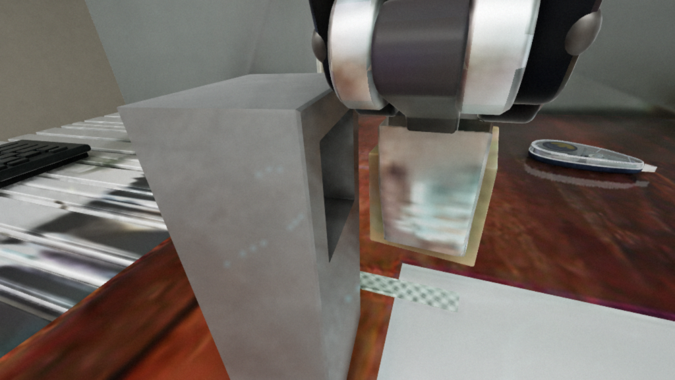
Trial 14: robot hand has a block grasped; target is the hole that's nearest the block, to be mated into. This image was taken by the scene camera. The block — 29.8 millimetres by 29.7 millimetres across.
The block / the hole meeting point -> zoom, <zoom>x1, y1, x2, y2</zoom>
<zoom>250, 40, 530, 320</zoom>
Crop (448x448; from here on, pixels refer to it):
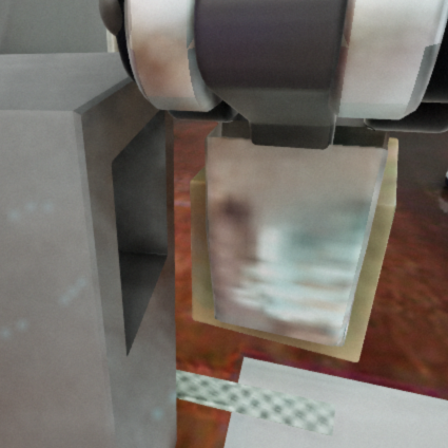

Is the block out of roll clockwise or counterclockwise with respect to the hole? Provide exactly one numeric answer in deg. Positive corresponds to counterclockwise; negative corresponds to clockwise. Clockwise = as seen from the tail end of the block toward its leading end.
2

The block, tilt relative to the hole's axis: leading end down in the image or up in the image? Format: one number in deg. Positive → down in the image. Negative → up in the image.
-5

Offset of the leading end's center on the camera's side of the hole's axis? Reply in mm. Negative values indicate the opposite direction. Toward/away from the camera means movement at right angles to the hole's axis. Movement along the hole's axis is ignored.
-18.6

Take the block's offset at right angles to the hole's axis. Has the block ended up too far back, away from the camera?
Yes

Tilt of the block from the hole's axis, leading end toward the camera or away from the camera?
Away

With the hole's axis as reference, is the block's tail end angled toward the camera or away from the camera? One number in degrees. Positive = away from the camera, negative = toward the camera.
-11

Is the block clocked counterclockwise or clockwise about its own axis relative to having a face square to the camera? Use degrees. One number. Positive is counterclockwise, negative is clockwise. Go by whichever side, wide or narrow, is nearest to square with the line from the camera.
30

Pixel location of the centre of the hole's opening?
(147, 221)

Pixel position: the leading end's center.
(216, 220)

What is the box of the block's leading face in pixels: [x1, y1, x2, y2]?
[188, 126, 239, 321]

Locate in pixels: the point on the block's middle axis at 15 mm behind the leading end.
(292, 232)

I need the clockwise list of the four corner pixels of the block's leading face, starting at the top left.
(239, 126), (234, 246), (191, 321), (188, 180)

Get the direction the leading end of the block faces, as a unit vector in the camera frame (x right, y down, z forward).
[-0.89, -0.17, 0.42]

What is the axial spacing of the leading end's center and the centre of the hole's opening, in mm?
10.1

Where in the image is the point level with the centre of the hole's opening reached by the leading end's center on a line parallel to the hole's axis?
(168, 216)

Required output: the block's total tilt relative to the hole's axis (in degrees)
12
